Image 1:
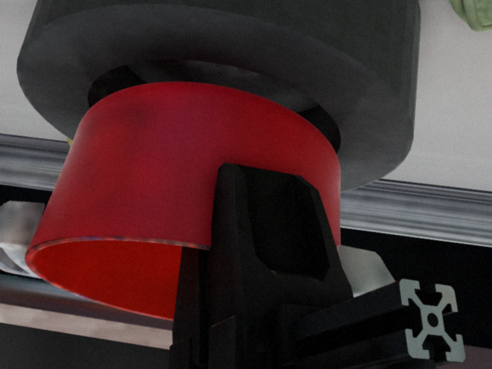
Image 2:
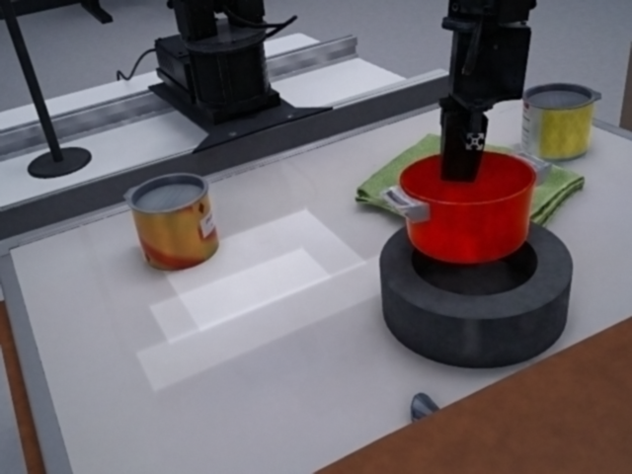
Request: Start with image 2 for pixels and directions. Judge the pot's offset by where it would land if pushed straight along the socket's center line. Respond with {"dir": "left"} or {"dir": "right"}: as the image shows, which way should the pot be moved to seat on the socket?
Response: {"dir": "right"}
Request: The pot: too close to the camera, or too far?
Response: Too far
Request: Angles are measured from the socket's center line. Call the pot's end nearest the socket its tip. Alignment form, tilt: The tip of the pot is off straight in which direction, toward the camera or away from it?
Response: The tip is off straight by 4° toward the camera.
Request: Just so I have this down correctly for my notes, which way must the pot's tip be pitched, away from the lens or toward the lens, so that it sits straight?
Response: Away
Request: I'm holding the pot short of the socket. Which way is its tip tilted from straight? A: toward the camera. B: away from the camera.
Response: A
